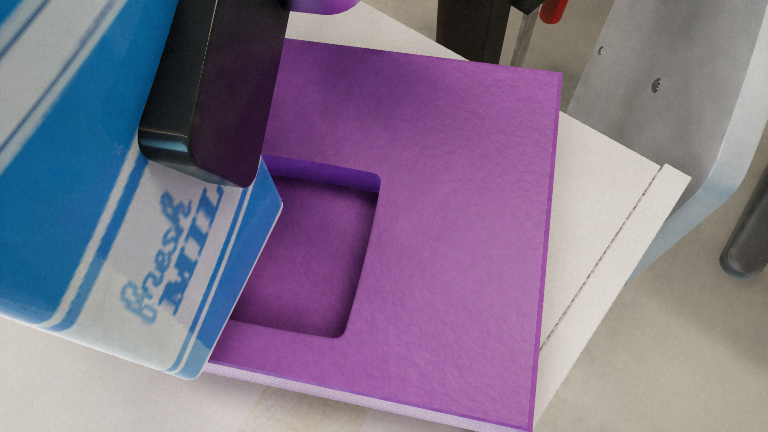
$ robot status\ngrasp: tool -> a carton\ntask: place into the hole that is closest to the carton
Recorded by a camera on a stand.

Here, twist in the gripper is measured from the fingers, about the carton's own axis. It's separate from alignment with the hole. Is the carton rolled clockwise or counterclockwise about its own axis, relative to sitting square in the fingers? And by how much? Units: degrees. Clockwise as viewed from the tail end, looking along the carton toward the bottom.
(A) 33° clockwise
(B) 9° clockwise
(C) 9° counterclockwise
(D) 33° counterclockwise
B

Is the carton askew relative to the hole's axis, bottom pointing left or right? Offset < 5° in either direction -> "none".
none

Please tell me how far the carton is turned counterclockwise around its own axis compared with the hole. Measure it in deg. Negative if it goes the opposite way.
-8

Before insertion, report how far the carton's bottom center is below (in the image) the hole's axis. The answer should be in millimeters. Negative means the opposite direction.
11

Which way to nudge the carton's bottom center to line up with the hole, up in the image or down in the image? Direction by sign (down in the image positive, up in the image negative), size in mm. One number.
-11

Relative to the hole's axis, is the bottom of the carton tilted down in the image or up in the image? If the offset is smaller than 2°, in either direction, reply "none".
none

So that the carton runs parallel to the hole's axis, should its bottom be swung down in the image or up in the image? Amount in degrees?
1° down
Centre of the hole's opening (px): x=280, y=236
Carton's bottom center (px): x=163, y=257
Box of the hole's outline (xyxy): [165, 148, 385, 343]
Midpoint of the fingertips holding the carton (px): x=64, y=160
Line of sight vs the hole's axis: 27°

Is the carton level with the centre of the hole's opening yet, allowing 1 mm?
No
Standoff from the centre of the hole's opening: 17 mm
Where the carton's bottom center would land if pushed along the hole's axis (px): x=193, y=283
